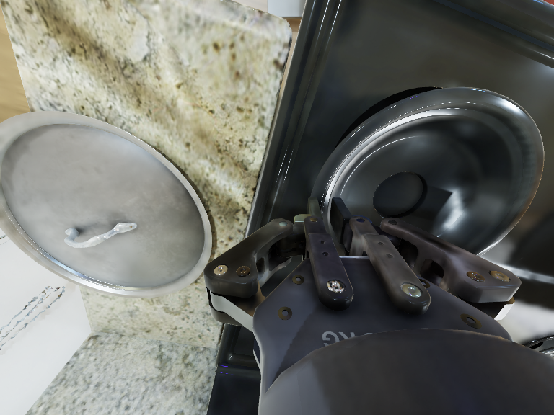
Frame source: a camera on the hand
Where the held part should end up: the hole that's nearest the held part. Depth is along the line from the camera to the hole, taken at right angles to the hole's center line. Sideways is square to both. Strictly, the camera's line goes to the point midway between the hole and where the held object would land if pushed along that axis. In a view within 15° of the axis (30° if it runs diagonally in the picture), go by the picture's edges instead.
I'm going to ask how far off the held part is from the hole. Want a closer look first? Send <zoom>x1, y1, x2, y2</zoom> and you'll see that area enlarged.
<zoom>214, 20, 554, 360</zoom>
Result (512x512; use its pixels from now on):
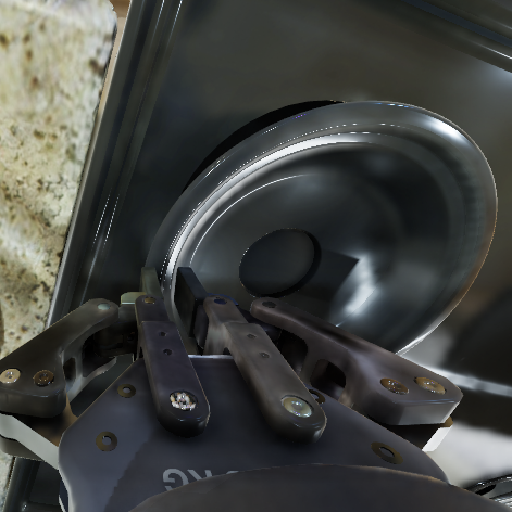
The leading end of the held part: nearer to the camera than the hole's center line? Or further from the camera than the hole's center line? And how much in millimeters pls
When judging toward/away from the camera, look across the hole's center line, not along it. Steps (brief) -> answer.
Leading end at [275, 262], hole at [282, 234]
Gap along the axis ≈ 26.1 mm
Pushed straight in, it lands at [257, 247]
Its miss has a component of 9.1 px nearer to the camera
Scale that way ≈ 1.19 px/mm
Offset = 9.1 / 1.19 = 7.6 mm
Answer: nearer, 7.6 mm
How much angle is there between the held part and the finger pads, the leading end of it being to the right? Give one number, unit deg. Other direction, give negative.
-4
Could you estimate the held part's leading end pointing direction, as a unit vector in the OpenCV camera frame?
[-0.02, -0.47, 0.88]
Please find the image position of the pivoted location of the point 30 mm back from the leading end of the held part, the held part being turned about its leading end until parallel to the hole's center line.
[302, 284]
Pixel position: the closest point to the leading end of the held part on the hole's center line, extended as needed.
[303, 248]
